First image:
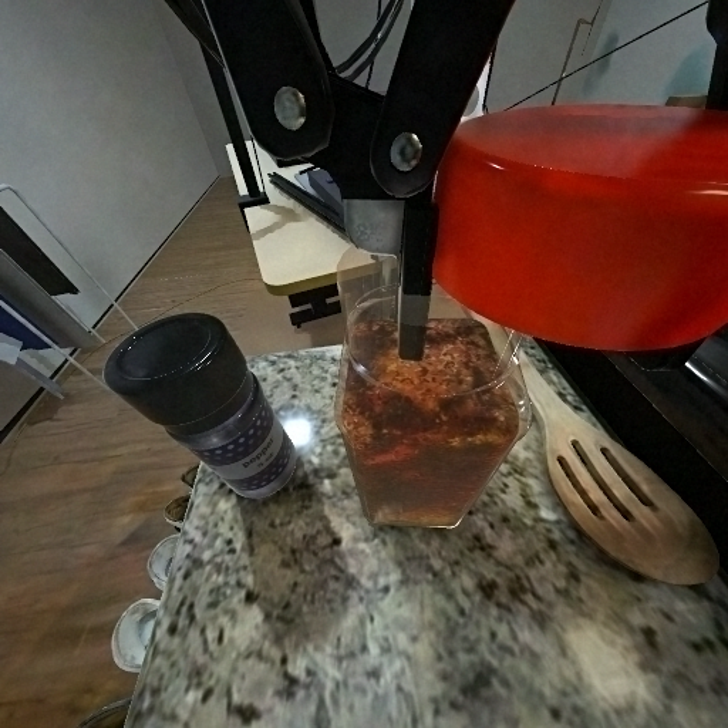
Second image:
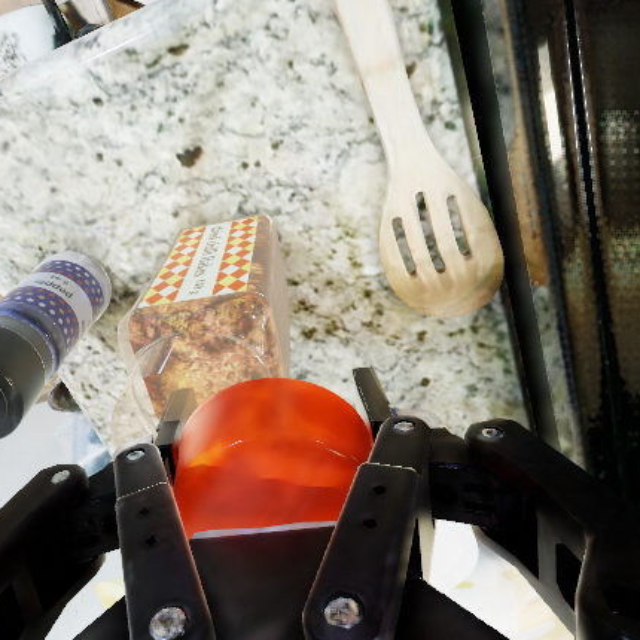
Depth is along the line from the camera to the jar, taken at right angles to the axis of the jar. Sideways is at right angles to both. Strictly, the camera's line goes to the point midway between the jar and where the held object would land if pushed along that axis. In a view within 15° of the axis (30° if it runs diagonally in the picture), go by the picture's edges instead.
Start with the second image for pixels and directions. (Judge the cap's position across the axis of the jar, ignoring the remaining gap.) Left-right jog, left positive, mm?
25.7 mm
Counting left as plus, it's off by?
-25.7 mm
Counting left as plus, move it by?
25.7 mm
